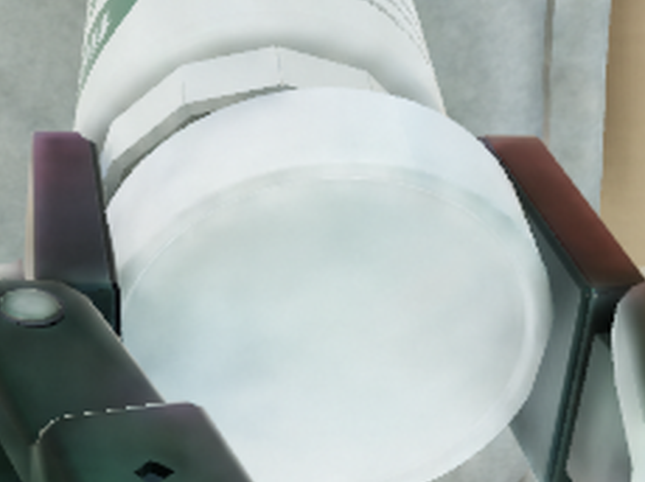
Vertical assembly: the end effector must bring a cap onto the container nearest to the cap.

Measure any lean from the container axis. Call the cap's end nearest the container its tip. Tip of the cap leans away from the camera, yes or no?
No
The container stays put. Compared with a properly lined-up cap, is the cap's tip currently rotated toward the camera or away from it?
The tip is rotated 4.9° toward the camera.
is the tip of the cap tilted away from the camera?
no
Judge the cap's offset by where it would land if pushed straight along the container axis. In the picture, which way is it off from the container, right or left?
right
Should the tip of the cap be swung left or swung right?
It should be swung right.
